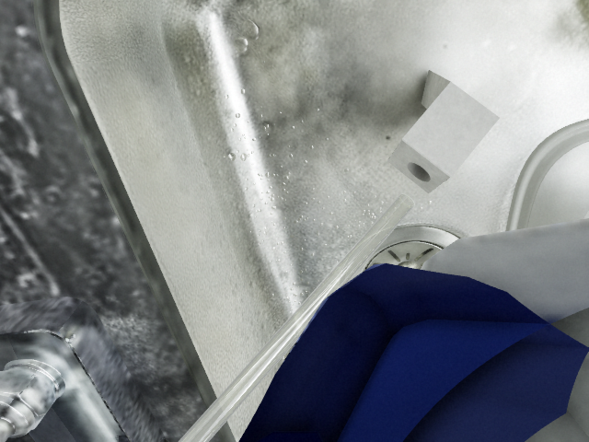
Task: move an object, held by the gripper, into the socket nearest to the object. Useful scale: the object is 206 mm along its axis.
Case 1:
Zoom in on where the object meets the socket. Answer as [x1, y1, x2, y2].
[340, 150, 480, 290]
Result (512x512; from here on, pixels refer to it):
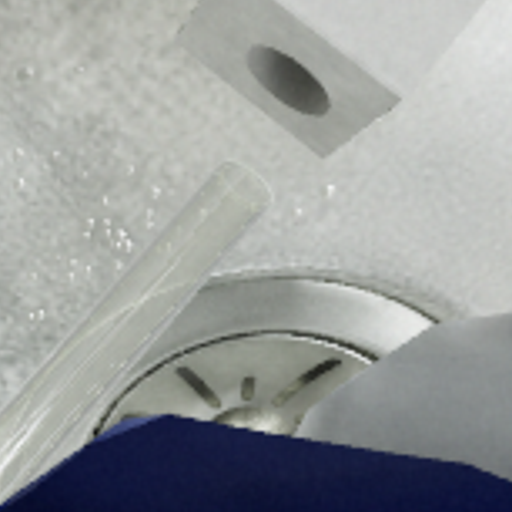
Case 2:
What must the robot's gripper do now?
Swing the object's back end 9° further from the camera, pivoting on its leading end. Move the object 5 mm to the left. Then guide it straight in.
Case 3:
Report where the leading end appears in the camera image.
[246, 183]
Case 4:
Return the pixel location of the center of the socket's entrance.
[287, 81]
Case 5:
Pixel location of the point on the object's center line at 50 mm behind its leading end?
[34, 423]
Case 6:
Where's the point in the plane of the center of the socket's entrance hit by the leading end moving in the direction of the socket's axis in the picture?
[313, 101]
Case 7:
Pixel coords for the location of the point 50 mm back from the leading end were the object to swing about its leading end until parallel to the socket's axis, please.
[36, 438]
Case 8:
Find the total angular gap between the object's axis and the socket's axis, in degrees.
9°
